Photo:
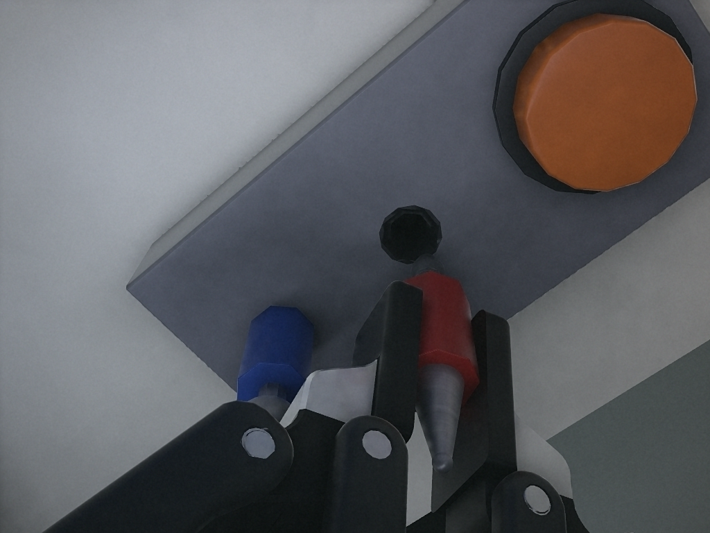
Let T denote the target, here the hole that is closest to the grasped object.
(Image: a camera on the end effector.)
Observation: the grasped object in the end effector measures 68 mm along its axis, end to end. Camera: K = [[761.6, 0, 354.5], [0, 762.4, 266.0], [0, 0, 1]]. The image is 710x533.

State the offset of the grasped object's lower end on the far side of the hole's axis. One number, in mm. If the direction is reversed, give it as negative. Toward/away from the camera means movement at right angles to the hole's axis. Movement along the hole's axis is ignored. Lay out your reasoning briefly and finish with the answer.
Leading end at [426, 261], hole at [410, 235]
Gap along the axis ≈ 3.1 mm
Pushed straight in, it lands at [425, 256]
Its miss has a component of 24.8 px farther from the camera
Scale that way ≈ 3.77 px/mm
Offset = 24.8 / 3.77 = 6.6 mm
So: 6.6

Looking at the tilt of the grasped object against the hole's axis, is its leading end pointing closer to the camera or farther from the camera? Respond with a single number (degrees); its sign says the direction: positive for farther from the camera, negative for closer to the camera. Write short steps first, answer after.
Leading end at [426, 261]
50 mm back along its center line: [437, 399]
If it were straight, that would be at [454, 370]
The difference has a component of 26.1 px farther from the camera
At about 4.61 px/mm, that's 26.1 / 4.61 = 5.7 mm
Its back end leans asin(5.7 / 50) = 7° that way, so its leading end points closer to the camera
So: -7
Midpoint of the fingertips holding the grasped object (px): [431, 325]
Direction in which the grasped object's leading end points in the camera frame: [0.04, -0.52, 0.86]
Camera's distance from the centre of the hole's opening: 18.6 cm
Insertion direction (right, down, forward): [-0.01, -0.40, 0.92]
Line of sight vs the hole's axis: 22°
